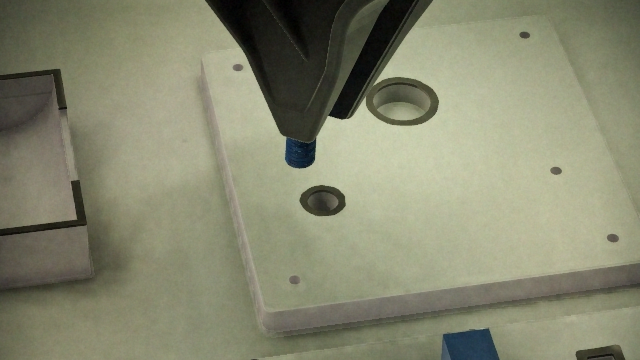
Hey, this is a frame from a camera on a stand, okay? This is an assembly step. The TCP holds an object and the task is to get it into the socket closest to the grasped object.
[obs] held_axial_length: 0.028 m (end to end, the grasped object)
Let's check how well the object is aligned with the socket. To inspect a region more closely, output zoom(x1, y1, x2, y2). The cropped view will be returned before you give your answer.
zoom(230, 130, 360, 260)
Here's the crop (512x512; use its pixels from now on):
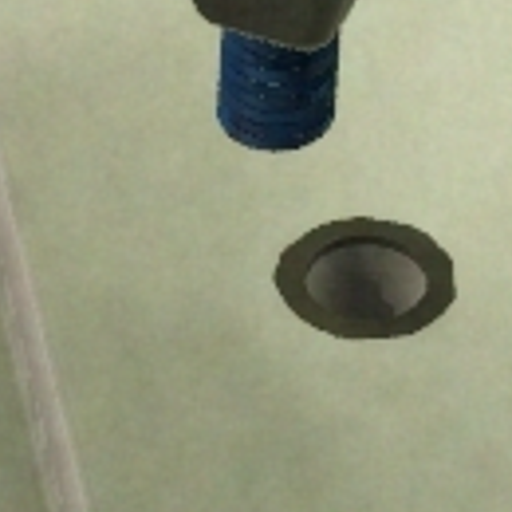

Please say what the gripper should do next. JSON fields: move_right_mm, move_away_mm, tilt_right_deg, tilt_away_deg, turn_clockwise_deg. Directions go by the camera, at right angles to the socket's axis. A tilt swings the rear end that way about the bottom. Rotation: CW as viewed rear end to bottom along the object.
{"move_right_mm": 6.8, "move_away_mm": 2.2, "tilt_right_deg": -2, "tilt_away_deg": 0, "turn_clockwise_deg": 0}

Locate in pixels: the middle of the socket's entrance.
[366, 277]

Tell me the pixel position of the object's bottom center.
[275, 115]

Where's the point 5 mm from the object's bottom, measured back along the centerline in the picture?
[279, 63]

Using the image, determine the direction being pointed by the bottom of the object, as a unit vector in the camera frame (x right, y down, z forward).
[-0.05, 0.72, 0.69]

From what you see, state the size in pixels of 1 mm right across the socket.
13.9

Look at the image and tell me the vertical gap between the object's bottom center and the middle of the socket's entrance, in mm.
17.7 mm

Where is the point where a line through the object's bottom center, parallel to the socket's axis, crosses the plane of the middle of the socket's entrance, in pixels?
[271, 296]

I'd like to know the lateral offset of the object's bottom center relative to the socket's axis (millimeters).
7.1 mm
